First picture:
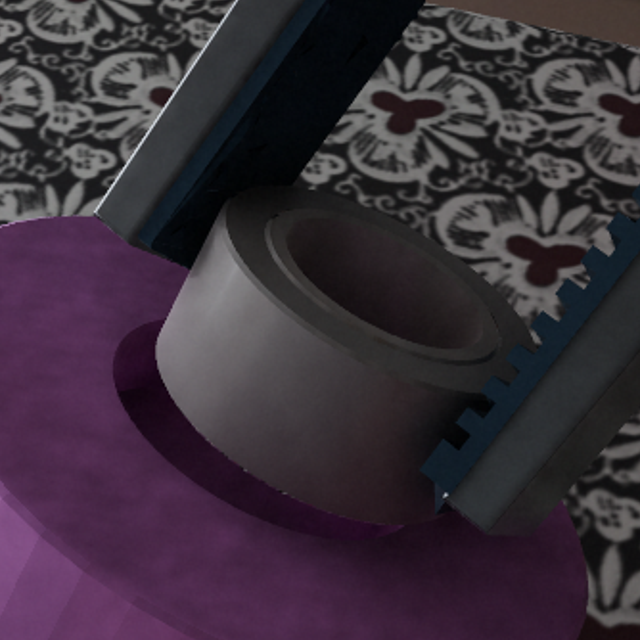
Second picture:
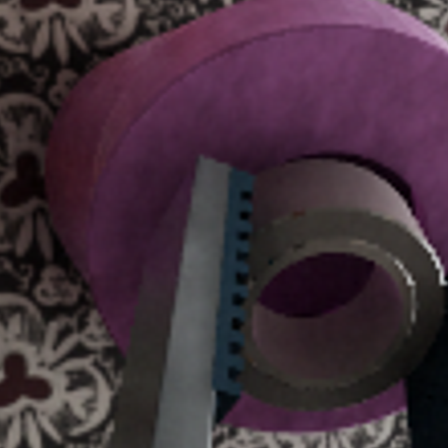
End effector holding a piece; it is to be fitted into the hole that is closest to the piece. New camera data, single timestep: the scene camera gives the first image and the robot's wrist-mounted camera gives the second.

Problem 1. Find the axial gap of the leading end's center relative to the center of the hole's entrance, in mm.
4.6 mm
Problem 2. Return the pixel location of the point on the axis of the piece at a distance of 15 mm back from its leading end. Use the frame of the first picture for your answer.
[369, 308]
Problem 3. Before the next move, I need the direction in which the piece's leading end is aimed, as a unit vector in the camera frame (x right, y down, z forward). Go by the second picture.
[-0.18, -0.32, 0.93]
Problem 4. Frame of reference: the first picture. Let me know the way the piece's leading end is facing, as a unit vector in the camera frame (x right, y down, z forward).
[-0.41, 0.78, 0.47]
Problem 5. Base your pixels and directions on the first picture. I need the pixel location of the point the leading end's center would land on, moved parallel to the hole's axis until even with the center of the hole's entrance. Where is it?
[293, 441]
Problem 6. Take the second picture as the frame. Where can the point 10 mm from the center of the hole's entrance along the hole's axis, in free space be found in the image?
[333, 281]
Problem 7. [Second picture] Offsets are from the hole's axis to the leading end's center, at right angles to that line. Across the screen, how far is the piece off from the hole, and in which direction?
2.9 mm to the left
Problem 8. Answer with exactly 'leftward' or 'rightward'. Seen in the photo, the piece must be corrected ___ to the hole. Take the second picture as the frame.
rightward
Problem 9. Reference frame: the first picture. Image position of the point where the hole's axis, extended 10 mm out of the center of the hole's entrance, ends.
[307, 356]
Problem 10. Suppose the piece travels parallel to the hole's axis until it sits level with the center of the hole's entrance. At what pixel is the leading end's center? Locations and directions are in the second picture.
[305, 248]
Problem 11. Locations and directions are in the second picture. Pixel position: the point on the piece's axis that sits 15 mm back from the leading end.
[323, 305]
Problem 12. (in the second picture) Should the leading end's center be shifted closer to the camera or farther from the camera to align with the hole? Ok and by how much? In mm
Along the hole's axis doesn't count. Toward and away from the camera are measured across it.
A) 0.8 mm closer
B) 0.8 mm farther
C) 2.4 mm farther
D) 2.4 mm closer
C
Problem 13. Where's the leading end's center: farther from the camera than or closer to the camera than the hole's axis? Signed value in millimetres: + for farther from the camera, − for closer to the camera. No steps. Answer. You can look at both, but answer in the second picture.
-2.4
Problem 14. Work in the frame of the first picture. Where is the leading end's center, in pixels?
[310, 411]
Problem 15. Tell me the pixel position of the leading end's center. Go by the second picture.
[309, 260]
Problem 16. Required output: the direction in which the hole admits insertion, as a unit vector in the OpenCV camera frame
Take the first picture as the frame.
[-0.41, 0.77, 0.48]
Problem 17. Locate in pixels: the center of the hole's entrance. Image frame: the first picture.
[270, 421]
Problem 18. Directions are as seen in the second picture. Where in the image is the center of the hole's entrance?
[323, 253]
